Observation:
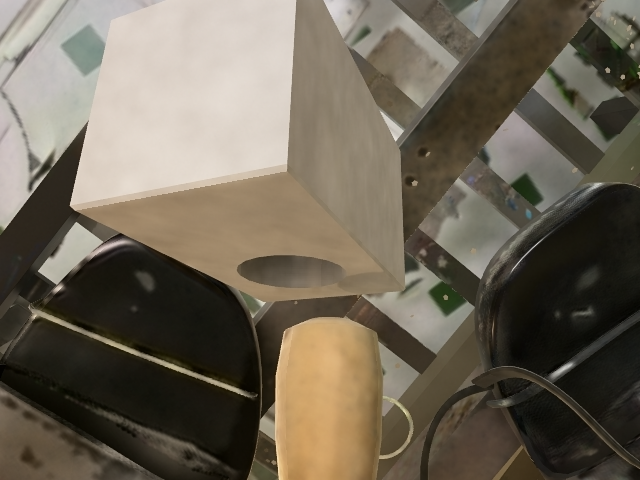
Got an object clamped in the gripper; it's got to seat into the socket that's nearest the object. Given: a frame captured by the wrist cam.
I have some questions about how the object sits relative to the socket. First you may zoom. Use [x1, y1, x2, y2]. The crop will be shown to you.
[220, 190, 510, 480]
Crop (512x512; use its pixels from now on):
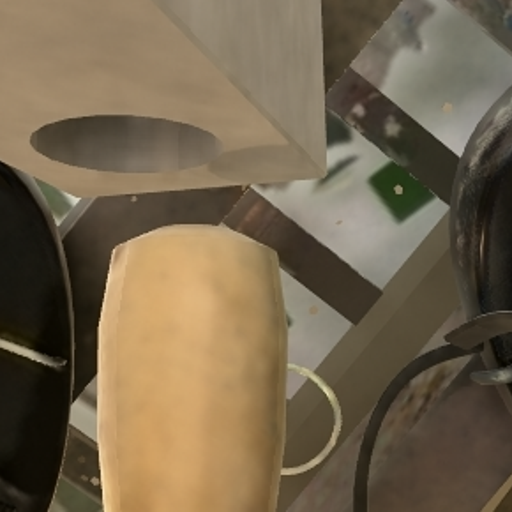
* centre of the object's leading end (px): (195,232)
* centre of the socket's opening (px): (127,147)
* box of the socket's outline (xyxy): [30, 115, 223, 173]
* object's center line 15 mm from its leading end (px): (192,360)
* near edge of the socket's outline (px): (124,114)
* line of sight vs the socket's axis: 73°
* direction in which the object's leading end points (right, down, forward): [0.03, -0.93, 0.36]
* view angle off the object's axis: 78°
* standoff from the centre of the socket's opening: 10.0 mm
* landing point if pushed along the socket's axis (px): (197,154)
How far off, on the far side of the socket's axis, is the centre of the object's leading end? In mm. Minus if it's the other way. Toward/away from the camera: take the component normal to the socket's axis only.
+2.3
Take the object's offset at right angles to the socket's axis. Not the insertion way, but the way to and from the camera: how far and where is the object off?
2.3 mm too far from the camera
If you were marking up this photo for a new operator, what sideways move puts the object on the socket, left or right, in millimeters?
Left, 8.8 mm
